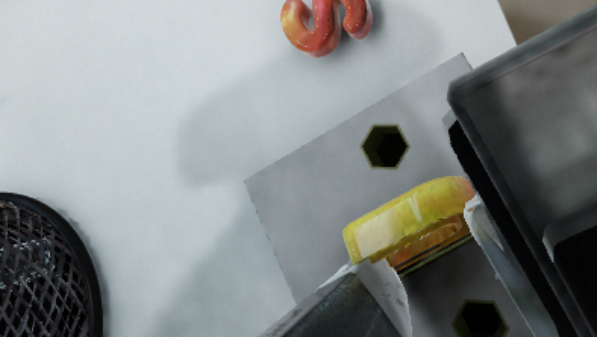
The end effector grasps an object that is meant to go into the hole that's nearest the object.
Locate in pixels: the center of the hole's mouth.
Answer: (429, 231)
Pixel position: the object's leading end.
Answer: (436, 230)
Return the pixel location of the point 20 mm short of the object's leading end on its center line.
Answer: (401, 215)
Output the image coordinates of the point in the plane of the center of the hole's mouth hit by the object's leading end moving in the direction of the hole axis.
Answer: (437, 230)
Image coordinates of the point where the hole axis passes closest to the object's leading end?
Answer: (428, 232)
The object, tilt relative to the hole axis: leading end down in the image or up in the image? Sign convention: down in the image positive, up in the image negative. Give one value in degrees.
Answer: 11
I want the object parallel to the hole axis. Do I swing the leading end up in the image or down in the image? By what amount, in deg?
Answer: Up, 11°
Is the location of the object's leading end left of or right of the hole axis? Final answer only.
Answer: Right
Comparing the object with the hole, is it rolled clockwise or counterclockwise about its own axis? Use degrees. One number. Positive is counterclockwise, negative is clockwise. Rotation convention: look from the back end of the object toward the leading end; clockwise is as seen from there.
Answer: -2
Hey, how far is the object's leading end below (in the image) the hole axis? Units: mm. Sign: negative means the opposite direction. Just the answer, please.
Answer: -0.3
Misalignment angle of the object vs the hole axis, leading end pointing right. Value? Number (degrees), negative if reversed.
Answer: 10
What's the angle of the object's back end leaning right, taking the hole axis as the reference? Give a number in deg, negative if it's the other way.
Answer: -10
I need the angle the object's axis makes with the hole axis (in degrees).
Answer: 15°
